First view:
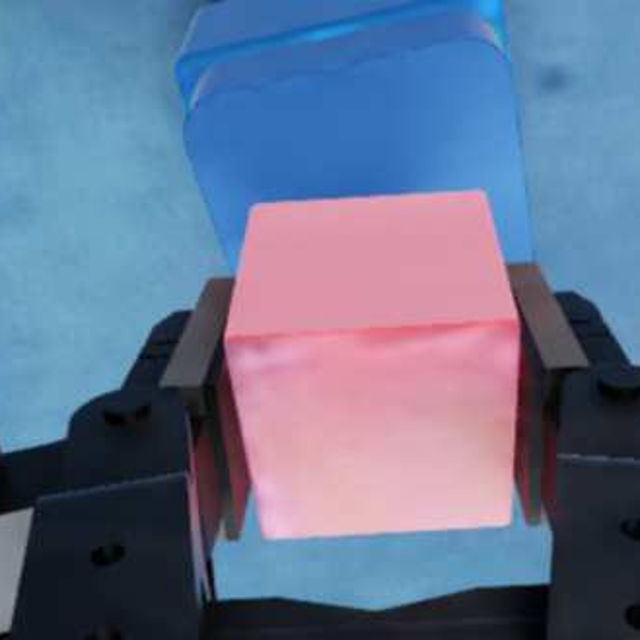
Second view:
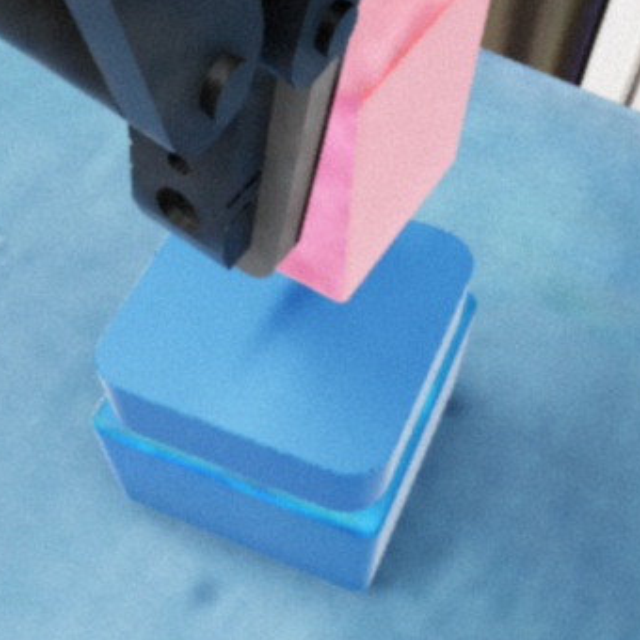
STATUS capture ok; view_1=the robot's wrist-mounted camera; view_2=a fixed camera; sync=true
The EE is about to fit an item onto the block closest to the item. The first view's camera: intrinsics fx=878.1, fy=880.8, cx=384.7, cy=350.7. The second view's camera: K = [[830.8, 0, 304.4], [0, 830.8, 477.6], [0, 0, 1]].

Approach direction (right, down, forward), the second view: [0.00, 0.43, 0.90]
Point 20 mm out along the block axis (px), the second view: (287, 232)
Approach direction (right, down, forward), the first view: [-0.05, -0.59, 0.80]
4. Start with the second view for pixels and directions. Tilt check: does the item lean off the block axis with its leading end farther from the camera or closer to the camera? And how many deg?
Closer, 1°
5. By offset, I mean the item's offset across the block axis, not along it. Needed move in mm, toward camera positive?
-1.2 mm
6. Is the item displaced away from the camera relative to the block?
No
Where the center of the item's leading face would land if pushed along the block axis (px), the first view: (367, 202)
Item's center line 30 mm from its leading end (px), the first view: (378, 415)
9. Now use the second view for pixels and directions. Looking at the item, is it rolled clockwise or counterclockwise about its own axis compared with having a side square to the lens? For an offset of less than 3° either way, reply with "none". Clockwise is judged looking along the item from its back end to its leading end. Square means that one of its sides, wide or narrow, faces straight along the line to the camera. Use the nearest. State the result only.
Clockwise
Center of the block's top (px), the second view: (289, 304)
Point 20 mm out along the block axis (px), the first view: (377, 272)
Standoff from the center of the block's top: 32.2 mm
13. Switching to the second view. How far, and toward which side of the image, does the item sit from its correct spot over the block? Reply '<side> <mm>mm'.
right 3.2mm
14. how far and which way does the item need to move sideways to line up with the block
3.2 mm left
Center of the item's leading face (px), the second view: (305, 184)
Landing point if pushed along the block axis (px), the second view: (306, 308)
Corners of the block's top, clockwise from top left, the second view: (218, 153), (487, 241), (377, 490), (74, 372)
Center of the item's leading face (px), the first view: (374, 294)
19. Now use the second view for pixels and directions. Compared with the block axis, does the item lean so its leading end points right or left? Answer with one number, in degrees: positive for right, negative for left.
-1
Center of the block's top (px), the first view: (372, 218)
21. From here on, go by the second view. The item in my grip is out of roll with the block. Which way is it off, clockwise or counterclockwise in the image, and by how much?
Clockwise, by 9°.
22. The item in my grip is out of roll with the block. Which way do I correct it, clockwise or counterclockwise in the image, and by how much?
Counterclockwise, by 9°.
